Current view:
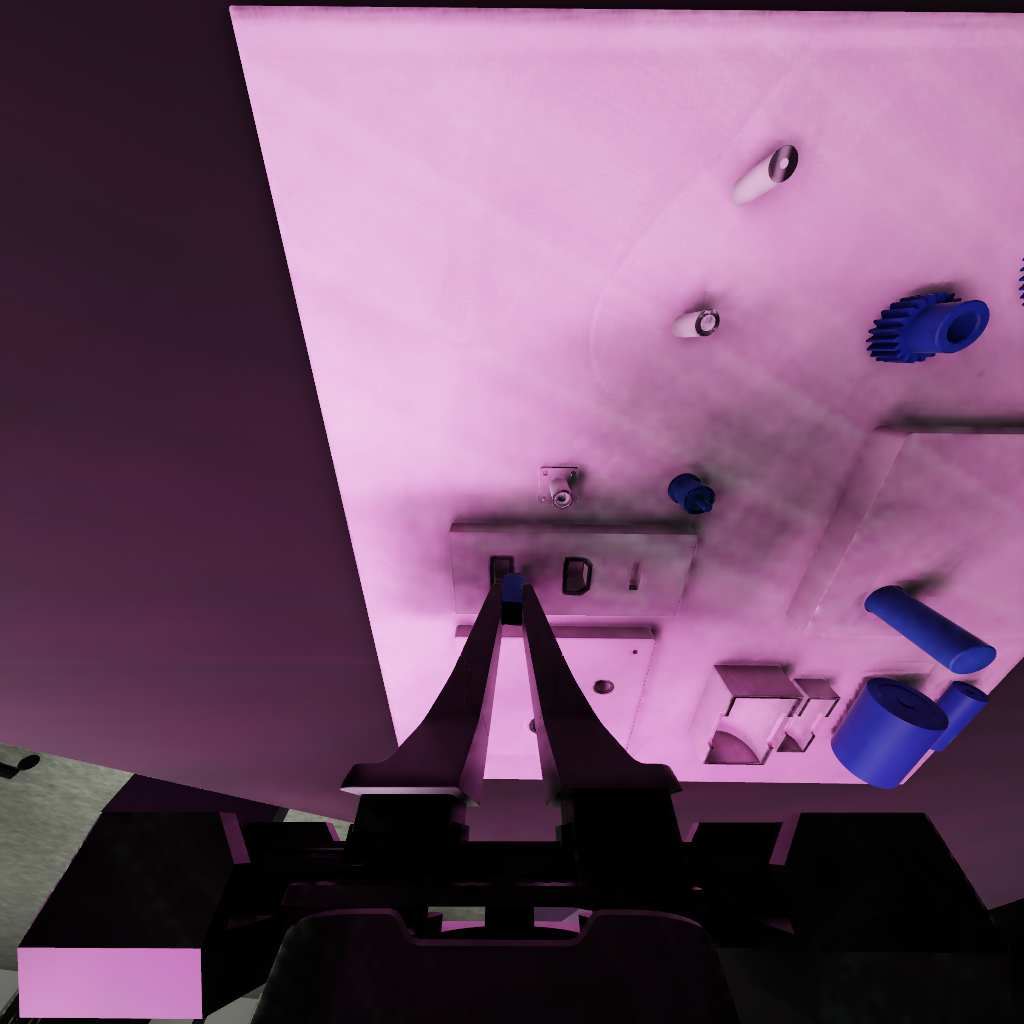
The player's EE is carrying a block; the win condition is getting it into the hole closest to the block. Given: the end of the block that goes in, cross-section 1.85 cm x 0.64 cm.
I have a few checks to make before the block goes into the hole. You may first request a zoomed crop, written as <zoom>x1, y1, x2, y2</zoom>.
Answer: <zoom>460, 540, 590, 670</zoom>
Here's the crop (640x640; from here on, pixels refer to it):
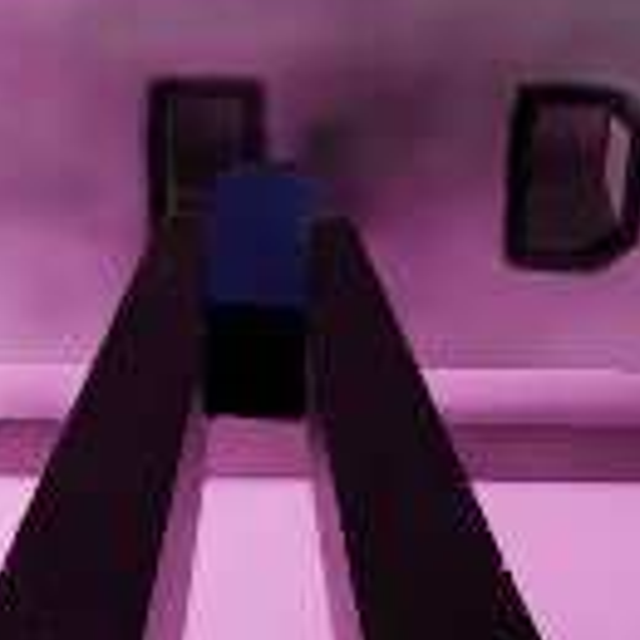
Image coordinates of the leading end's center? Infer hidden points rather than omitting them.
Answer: [259, 252]
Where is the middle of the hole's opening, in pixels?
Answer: [206, 176]
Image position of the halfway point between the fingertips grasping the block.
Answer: [250, 245]
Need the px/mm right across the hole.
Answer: 10.0
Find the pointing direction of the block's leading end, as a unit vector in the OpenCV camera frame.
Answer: [0.02, -0.10, 0.99]
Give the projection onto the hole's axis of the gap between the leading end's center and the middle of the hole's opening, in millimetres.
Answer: 6.8 mm
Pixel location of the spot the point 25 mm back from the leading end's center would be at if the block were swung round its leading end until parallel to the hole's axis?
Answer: [258, 446]
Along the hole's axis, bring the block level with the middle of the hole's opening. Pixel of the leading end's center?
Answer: [260, 209]
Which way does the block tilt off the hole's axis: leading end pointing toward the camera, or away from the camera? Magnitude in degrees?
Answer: away, 20°
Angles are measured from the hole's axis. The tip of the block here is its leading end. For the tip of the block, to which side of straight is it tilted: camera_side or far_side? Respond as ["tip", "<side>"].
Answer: ["tip", "far_side"]
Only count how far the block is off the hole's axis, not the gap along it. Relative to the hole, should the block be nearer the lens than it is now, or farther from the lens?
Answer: Nearer
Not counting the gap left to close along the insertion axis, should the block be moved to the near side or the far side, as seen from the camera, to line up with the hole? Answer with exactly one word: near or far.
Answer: near
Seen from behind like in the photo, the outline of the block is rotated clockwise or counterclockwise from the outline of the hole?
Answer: clockwise
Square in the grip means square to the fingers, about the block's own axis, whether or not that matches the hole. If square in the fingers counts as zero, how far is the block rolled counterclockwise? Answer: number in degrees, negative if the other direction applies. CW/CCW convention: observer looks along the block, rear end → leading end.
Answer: -5
